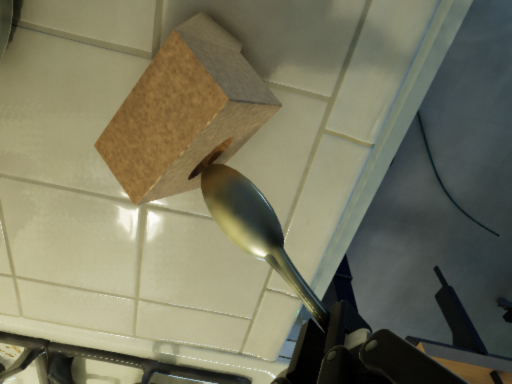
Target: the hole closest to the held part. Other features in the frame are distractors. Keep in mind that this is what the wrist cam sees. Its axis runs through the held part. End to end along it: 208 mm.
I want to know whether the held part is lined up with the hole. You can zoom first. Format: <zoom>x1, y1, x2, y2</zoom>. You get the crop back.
<zoom>130, 110, 370, 350</zoom>
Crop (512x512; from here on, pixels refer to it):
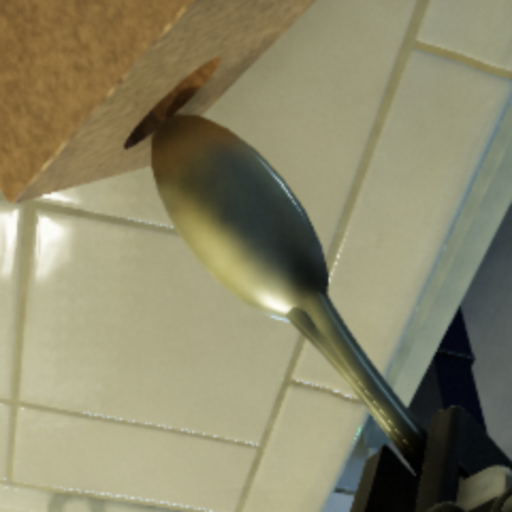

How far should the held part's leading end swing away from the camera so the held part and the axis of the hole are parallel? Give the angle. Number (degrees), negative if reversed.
2.8

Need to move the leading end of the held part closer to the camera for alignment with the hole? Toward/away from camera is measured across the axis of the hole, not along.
yes

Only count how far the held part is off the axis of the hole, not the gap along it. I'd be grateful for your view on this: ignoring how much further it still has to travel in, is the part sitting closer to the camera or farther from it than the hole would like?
farther

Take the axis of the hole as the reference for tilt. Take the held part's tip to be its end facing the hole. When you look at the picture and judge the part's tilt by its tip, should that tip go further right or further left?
The tip should go further right.

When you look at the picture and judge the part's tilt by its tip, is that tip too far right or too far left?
The tip is too far left.
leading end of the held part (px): [160, 121]
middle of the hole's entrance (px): [170, 104]
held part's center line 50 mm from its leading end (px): [288, 284]
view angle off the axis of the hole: 72.5°
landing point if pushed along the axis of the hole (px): [160, 121]
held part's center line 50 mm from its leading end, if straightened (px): [283, 288]
